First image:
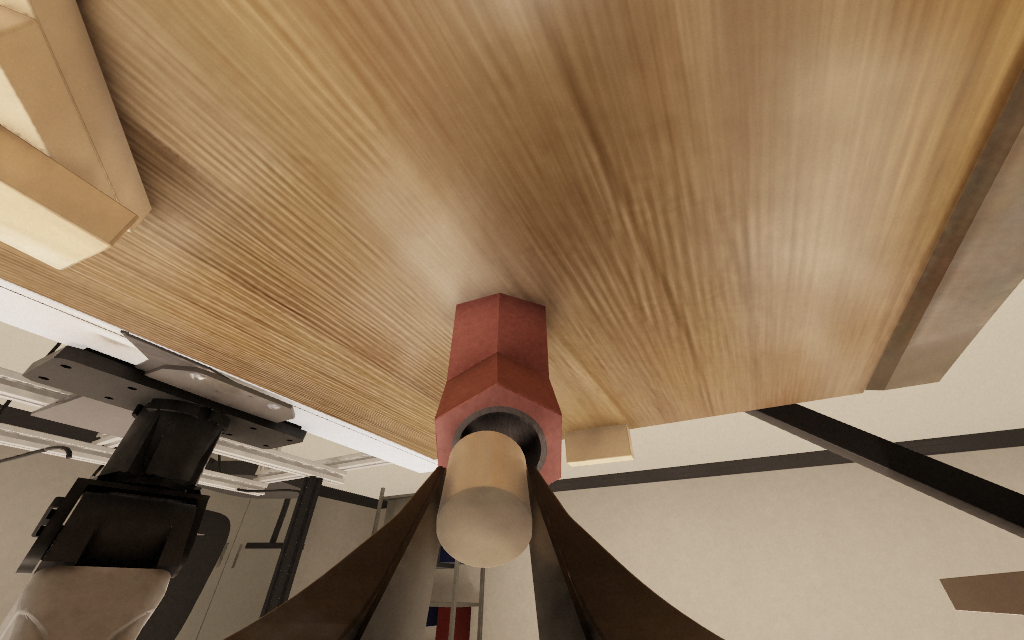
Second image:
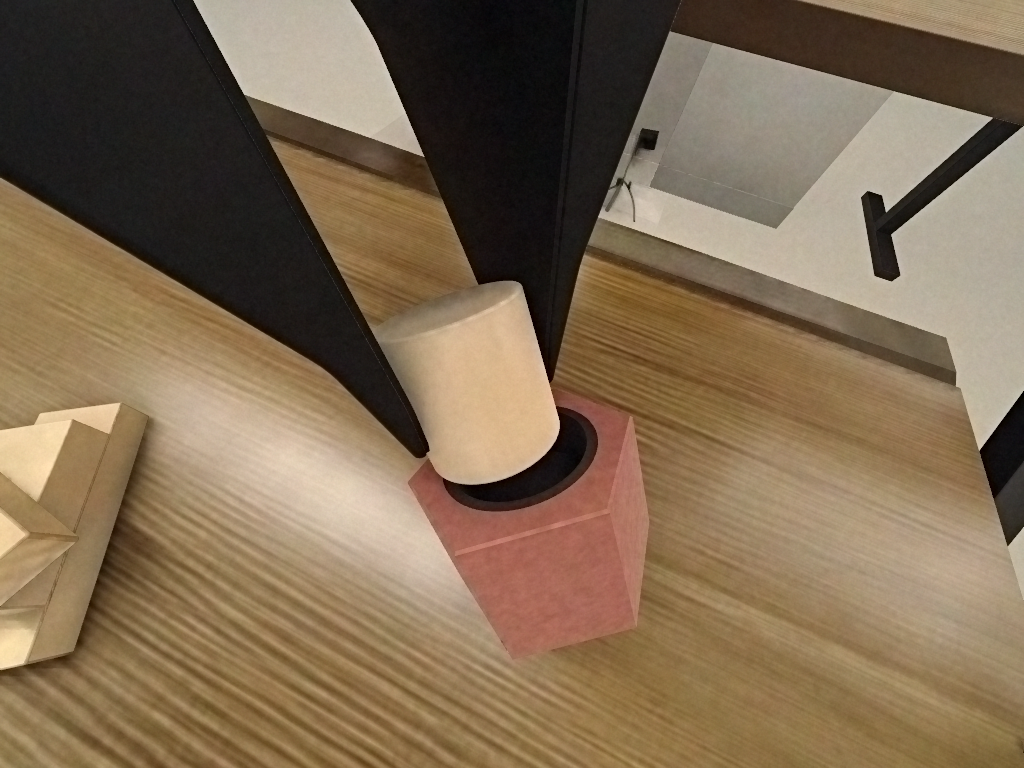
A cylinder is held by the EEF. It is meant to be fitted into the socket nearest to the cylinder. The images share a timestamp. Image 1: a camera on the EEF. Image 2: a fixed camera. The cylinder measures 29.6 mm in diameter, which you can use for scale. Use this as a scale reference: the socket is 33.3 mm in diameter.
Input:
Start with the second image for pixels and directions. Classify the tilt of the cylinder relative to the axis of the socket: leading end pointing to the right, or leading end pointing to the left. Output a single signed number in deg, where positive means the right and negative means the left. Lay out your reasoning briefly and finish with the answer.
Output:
Leading end at [495, 437]
30 mm back along its center line: [444, 309]
If it were straight, that would be at [445, 309]
The difference has a component of 1.0 px to the left
At about 5.44 px/mm, that's 1.0 / 5.44 = 0.2 mm
Its rear end leans asin(0.2 / 30) = 0° that way
Answer: 0
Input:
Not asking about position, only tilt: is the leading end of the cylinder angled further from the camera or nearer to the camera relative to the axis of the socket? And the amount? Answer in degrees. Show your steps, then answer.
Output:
If it were straight, the cylinder would be seen about 57° from end-on
It's seen about 57° from end-on
Its rear end leans 57 - 57 = 0°
Answer: 0 degrees
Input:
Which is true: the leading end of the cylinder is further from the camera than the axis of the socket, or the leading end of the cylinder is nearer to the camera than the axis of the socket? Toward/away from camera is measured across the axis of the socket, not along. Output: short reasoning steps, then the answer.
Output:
The second image: leading end at [495, 437], socket at [517, 448]
The first image: leading end at [487, 464], socket at [499, 450]
Let g be the gap along the axis, d the offset away from the second image's camera, and s the offset to the right in the second image
s ≈ -3.9 mm
In the second image it looks 4.0 mm out along the axis: 0.81 g + 0.58 d + 0.02 s = 4.0
In the first image it looks 5.1 mm out along the axis: 0.55 g - 0.78 d + 0.3 s = 5.1
Solving: g = 7.2 mm, d = -3.0 mm
Answer: nearer
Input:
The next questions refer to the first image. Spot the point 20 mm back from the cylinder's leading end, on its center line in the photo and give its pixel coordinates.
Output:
[485, 503]
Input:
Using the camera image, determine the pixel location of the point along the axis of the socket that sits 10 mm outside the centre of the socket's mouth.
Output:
[499, 465]
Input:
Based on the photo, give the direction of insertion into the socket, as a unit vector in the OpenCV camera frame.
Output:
[-0.04, -0.24, 0.97]
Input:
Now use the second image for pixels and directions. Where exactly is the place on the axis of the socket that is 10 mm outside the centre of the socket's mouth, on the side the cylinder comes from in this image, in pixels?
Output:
[505, 414]
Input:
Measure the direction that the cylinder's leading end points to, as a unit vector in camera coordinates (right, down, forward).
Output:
[0.29, 0.85, 0.44]
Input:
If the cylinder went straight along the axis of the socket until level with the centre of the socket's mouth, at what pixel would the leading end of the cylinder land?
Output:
[504, 461]
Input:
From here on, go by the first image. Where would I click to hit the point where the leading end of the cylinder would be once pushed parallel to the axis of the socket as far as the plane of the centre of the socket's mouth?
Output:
[487, 453]
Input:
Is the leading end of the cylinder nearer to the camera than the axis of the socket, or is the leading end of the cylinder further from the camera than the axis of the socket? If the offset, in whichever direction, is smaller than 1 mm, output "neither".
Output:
further
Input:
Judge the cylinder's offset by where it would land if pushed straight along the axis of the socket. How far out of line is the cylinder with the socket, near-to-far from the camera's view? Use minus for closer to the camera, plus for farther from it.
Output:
+1.5 mm
